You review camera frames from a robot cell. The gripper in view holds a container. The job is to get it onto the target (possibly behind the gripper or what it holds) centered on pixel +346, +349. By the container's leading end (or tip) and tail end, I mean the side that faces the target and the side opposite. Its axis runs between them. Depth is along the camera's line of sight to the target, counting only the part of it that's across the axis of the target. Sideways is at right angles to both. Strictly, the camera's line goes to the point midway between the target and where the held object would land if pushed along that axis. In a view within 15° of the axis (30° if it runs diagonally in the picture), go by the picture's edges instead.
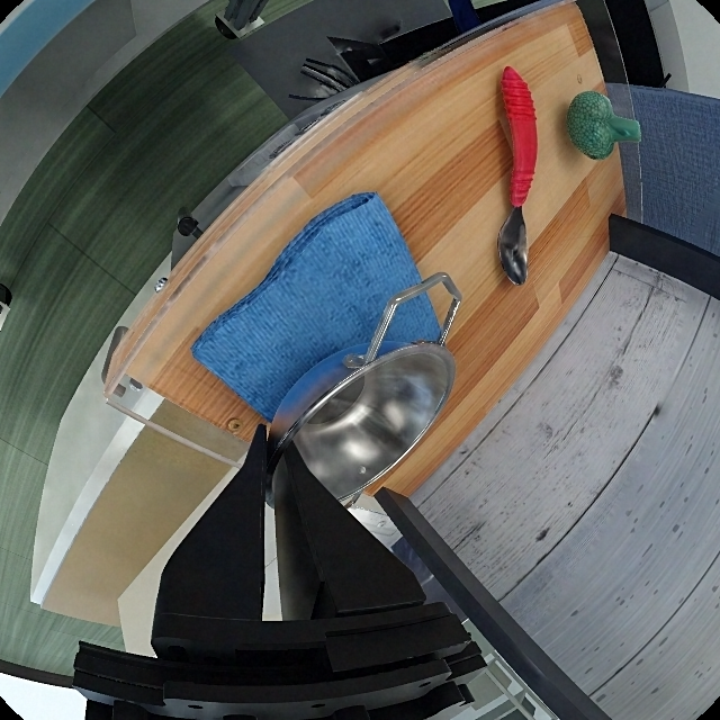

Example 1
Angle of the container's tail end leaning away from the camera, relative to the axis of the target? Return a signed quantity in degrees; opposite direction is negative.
14
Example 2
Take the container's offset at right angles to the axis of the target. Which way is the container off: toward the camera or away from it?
Away from the camera, 3.6 mm.
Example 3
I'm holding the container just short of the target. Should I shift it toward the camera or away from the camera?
I should shift it toward the camera.
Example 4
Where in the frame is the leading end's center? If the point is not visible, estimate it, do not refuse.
[332, 395]
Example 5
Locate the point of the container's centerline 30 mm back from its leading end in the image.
[371, 443]
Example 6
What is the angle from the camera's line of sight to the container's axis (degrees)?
57 deg
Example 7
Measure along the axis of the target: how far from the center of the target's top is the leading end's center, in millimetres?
13.8 mm
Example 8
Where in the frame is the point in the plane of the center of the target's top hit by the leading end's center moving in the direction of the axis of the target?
[320, 380]
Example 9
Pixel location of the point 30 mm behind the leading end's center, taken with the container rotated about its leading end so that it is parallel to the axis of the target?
[365, 436]
